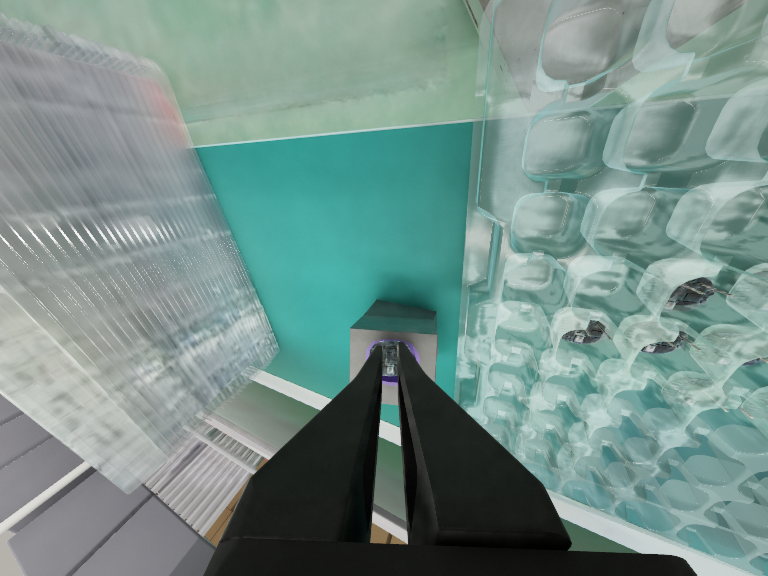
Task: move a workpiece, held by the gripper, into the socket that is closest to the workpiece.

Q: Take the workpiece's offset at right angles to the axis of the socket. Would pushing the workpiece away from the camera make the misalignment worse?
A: No
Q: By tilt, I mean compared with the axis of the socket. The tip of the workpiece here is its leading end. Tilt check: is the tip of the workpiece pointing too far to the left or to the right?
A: left
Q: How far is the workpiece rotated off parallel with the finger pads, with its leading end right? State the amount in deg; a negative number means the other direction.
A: 0
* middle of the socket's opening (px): (391, 362)
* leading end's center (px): (390, 358)
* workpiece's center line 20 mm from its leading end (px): (390, 375)
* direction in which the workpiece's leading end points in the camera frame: [0.03, -0.11, 0.99]
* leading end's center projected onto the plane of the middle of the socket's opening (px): (391, 352)
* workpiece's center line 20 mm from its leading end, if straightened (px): (385, 375)
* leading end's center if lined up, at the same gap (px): (390, 368)
